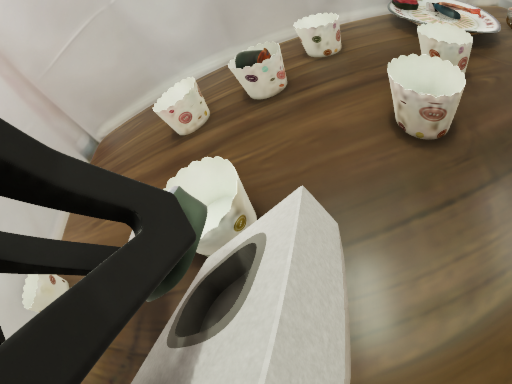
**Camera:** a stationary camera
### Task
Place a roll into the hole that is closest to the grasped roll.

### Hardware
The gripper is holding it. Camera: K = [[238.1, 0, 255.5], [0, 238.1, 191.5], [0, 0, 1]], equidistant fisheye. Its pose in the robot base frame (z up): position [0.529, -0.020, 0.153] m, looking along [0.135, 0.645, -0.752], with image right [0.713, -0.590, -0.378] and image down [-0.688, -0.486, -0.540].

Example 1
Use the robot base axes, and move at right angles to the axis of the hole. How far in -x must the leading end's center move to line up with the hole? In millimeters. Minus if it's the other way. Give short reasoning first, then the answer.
Move down in the image ≈ 0.7 mm, along [-0.96, -0.24, 0.17]
Move away from the camera ≈ -1.3 mm, along [-0.29, 0.71, -0.64]
x: 0.7 × -0.96 + -1.3 × -0.29 = -0.3 mm
Answer: 0.3
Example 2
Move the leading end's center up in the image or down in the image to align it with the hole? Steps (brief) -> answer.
Leading end at x=176, y=254, hole at x=214, y=290
Gap along the axis ≈ 16.7 mm
Pushed straight in, it lands at x=214, y=287
Its miss has a component of 2.2 px up in the image
Scale that way ≈ 2.96 px/mm
Offset = 2.2 / 2.96 = 0.7 mm
Answer: Down
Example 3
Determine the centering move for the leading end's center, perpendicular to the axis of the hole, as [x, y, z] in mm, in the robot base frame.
[-0.3, -1.1, 1.0]
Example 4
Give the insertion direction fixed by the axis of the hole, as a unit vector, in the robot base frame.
[0.04, -0.66, -0.75]
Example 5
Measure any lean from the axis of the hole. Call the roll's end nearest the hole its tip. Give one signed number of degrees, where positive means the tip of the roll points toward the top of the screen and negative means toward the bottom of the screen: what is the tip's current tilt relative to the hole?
10
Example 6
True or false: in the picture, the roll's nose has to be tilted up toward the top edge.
False
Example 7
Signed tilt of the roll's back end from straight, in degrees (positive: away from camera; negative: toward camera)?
-10°
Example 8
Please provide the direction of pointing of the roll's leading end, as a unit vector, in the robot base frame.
[0.16, -0.48, -0.86]
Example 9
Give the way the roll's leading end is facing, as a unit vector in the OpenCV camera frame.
[0.72, 0.59, 0.36]
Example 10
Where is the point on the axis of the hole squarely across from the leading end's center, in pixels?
x=175, y=256
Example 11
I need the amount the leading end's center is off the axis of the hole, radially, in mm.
1.5 mm
